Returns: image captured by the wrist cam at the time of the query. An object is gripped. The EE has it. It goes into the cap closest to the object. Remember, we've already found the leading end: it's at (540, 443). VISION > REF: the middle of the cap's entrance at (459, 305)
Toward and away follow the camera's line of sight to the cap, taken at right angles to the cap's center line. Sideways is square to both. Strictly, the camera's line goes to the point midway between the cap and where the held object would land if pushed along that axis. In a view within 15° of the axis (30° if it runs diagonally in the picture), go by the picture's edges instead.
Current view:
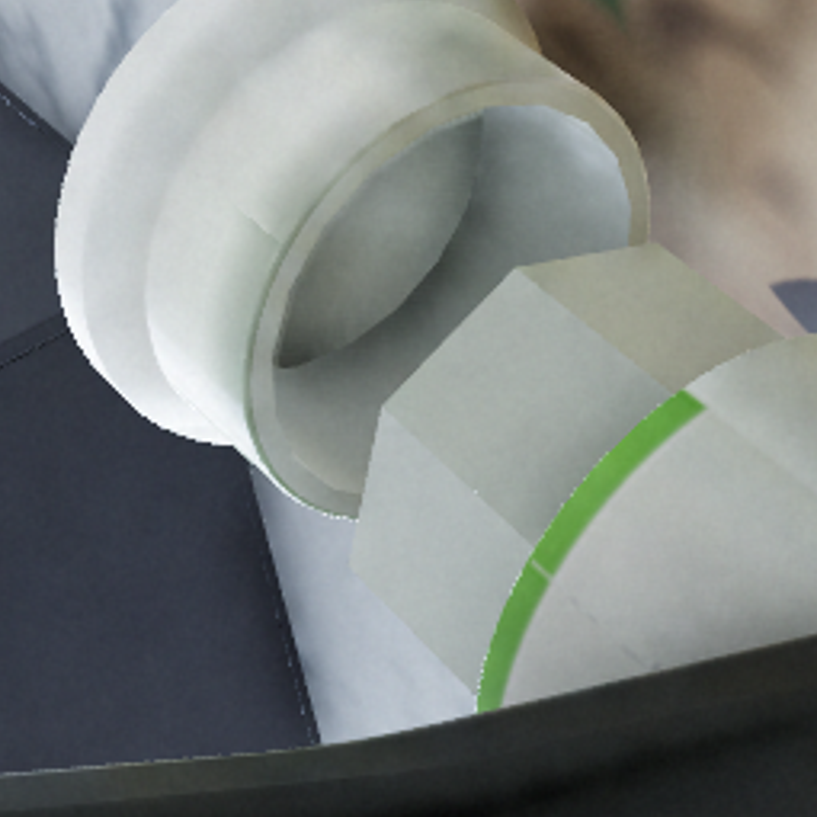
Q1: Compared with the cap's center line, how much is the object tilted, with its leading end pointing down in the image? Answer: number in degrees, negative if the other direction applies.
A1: -1
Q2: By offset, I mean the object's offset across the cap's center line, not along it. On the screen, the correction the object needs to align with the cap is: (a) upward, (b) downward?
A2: (a) upward
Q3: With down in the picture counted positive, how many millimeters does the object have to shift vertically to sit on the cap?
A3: -3.0 mm
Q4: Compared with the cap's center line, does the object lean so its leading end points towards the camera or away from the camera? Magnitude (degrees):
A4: 0°
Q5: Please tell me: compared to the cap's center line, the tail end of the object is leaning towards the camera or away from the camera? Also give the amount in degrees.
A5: 0°
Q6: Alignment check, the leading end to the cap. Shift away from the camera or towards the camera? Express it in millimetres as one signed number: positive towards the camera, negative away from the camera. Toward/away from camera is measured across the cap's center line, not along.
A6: -5.1
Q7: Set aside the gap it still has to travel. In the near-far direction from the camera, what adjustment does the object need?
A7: Move it farther from the camera.
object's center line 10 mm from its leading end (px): (664, 551)
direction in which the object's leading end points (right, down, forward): [-0.60, -0.41, 0.69]
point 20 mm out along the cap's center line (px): (688, 488)
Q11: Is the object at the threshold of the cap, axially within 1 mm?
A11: no
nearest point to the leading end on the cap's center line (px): (621, 435)
